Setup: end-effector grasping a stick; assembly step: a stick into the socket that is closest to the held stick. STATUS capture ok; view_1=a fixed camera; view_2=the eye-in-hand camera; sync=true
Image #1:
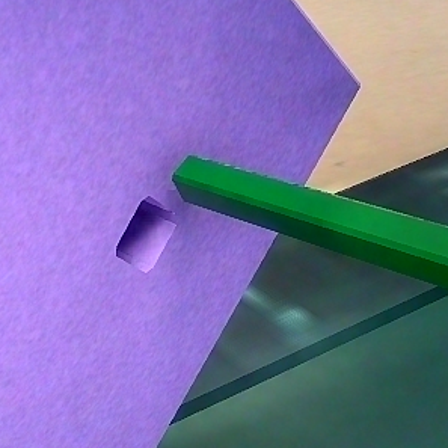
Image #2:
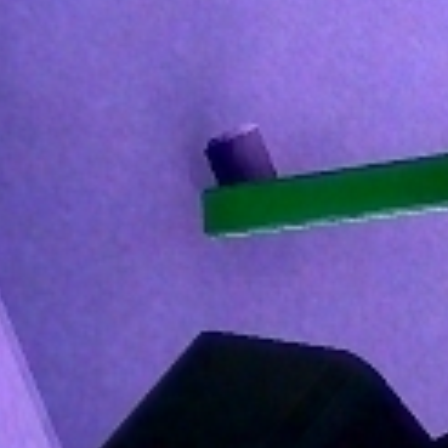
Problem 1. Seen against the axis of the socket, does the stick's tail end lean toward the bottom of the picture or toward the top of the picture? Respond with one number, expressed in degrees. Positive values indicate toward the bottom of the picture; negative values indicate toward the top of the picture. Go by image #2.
8

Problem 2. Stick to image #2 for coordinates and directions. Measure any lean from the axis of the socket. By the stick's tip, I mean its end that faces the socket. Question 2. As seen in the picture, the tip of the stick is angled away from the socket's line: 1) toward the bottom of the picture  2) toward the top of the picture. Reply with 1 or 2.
2

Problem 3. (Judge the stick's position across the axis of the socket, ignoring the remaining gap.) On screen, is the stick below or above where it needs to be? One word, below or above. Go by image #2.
below

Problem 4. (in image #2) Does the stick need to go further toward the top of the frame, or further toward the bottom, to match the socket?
Further toward the top

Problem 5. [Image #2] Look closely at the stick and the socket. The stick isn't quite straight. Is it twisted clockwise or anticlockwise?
clockwise

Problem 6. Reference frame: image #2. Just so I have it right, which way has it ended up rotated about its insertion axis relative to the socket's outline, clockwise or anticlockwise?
Clockwise

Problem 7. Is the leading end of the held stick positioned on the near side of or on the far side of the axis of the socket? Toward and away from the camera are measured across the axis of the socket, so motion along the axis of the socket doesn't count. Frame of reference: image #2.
near side

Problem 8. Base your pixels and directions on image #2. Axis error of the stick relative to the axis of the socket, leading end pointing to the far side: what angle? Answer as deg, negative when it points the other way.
2

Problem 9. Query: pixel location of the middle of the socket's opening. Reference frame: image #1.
(147, 235)

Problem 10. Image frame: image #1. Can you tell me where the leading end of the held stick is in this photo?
(187, 178)

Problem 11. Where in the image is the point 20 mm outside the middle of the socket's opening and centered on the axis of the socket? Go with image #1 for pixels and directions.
(274, 294)

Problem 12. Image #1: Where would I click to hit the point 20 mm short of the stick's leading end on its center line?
(318, 218)

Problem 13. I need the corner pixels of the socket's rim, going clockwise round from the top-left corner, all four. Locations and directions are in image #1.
(145, 193), (180, 217), (149, 274), (112, 254)

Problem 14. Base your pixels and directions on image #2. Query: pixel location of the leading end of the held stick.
(216, 212)

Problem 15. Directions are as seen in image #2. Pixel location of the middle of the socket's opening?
(244, 171)

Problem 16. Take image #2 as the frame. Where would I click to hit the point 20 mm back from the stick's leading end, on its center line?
(333, 196)

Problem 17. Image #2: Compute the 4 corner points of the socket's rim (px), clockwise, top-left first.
(201, 144), (254, 119), (286, 197), (234, 224)

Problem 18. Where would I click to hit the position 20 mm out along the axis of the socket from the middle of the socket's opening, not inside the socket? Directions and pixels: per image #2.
(355, 129)

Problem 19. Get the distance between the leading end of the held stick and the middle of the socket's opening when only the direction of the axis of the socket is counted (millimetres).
3.0

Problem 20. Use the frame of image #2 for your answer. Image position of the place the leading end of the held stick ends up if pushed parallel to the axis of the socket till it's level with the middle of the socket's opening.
(200, 218)

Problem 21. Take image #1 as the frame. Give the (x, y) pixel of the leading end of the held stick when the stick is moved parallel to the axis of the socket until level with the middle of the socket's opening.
(169, 171)
